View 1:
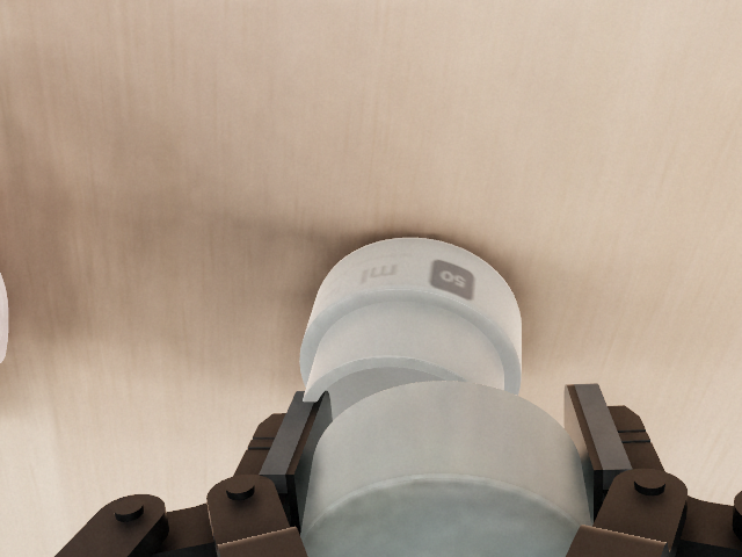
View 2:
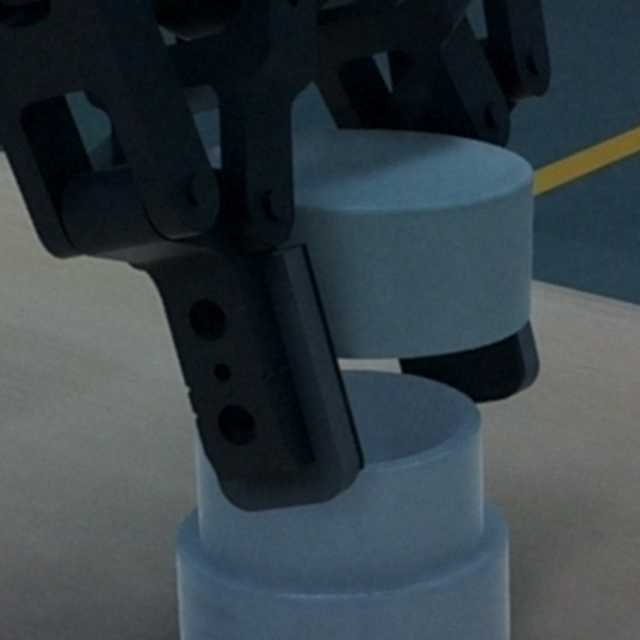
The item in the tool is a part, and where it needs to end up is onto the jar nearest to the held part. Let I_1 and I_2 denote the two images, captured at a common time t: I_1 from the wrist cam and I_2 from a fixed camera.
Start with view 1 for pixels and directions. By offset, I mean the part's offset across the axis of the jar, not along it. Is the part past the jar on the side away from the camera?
No

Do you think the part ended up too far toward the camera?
Yes

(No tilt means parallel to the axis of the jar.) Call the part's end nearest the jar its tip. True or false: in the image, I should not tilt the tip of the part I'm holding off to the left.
True

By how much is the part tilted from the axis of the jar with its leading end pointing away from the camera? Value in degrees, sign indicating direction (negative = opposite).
1

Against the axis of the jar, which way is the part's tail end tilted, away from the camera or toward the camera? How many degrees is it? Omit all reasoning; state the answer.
toward, 1°
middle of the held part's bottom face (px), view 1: (445, 479)
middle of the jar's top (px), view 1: (399, 434)
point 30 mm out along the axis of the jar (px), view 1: (380, 551)
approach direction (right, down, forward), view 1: [0.14, -0.59, 0.80]
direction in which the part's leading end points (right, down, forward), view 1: [0.07, -0.59, 0.81]
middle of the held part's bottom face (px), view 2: (358, 310)
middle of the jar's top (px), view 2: (337, 418)
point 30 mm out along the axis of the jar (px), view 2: (331, 233)
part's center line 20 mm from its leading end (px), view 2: (359, 185)
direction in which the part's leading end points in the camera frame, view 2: [0.01, 0.96, 0.27]
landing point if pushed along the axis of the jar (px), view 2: (360, 393)
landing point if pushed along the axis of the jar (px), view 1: (450, 429)

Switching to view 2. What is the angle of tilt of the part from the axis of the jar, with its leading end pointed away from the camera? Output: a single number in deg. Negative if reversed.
-4

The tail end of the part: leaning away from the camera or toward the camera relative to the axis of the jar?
away
